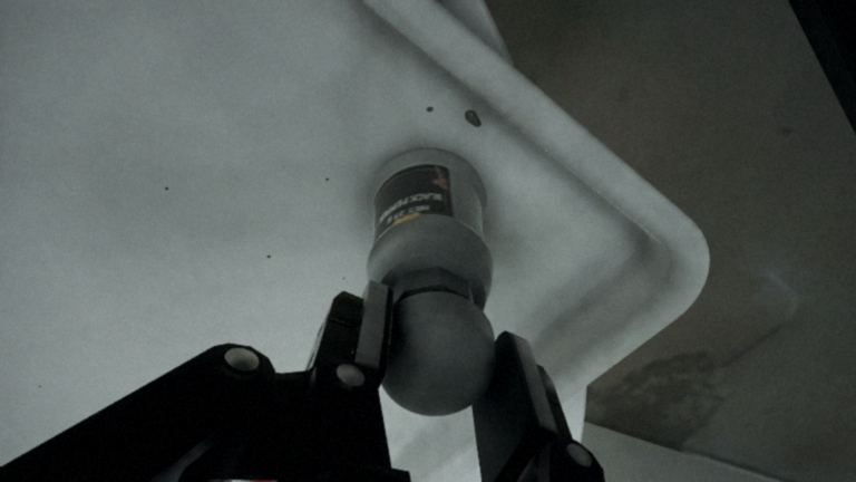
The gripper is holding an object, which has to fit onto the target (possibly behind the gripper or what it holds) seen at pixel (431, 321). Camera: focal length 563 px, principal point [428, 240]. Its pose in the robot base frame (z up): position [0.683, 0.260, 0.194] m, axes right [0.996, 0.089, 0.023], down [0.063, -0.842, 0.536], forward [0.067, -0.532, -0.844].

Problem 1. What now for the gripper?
Tilt the object's tail end 12° further from the camera, pivoting on its leading end. Then push it straight on.
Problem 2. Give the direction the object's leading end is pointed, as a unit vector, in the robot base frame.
[0.00, -0.21, -0.98]
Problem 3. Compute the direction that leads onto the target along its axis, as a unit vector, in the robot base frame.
[0.00, 0.00, -1.00]
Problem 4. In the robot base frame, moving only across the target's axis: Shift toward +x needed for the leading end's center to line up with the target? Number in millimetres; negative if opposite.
-0.4
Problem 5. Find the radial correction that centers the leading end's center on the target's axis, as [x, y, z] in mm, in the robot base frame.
[-0.4, 0.2, 0.0]
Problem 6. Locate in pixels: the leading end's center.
[434, 346]
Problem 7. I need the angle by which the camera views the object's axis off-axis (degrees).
31°
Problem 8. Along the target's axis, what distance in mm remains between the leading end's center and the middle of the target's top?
9.5 mm
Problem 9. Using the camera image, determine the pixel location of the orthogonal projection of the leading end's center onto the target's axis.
[433, 345]
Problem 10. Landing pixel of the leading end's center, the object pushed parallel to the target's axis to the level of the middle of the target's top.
[433, 321]
